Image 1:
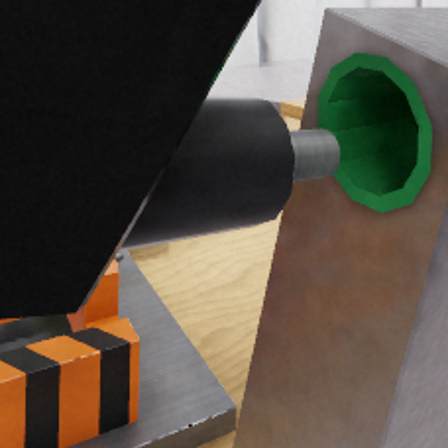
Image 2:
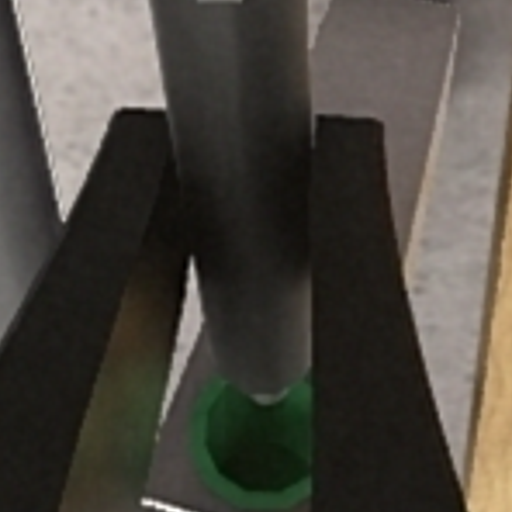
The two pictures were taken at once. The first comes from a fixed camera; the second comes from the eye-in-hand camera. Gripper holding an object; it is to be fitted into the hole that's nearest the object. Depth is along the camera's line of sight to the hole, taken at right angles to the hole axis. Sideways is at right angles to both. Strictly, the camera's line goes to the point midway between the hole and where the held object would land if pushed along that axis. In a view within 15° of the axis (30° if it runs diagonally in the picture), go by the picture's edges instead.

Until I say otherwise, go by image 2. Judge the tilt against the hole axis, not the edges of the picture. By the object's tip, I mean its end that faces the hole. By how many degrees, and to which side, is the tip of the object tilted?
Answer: 3° to the right
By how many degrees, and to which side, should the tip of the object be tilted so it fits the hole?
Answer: 3° to the left
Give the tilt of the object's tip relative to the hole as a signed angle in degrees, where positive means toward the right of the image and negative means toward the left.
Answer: +3°
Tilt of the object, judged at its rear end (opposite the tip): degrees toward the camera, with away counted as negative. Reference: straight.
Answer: 6°
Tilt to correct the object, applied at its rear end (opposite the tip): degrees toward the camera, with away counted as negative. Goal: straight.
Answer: -6°
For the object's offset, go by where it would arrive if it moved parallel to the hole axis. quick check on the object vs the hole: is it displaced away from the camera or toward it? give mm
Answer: away from the camera, 1.9 mm
